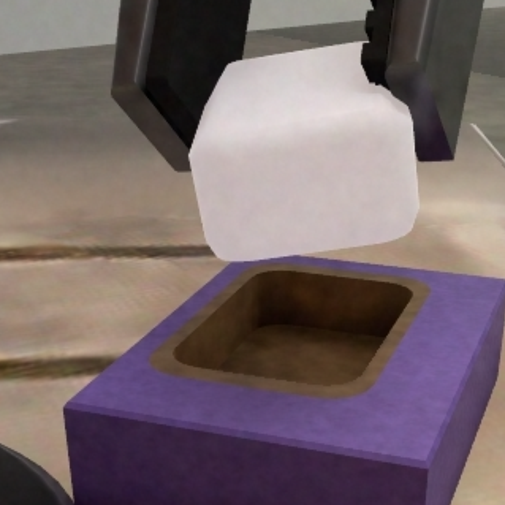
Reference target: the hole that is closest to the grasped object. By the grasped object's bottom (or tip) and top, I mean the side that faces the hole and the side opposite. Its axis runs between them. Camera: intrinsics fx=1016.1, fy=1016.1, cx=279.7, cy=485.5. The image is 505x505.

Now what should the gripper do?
Swing the grasped object's top 8.9° to the right and 3.6° away from the viewer, pivoting on its bottom. Roll it 17.1° clockwise, as seen from its top. Shift the grasped object 1.6 mm to the left and 5.0 mm away from the viewer. Then push it straight in.
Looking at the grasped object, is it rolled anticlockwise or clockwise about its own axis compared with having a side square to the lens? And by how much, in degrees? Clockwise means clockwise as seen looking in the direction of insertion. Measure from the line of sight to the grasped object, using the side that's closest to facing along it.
2.6° clockwise
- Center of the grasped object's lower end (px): (314, 204)
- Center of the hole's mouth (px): (300, 320)
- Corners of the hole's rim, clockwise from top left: (160, 361), (262, 267), (419, 286), (351, 390)
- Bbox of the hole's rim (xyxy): [160, 267, 419, 390]
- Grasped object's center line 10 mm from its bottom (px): (303, 128)
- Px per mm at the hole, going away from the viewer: 2.5
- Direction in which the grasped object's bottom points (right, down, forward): [0.15, 0.82, 0.56]
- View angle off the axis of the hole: 68.2°
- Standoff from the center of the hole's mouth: 18.6 mm
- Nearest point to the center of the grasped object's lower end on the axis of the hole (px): (302, 194)
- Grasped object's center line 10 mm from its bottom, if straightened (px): (315, 126)
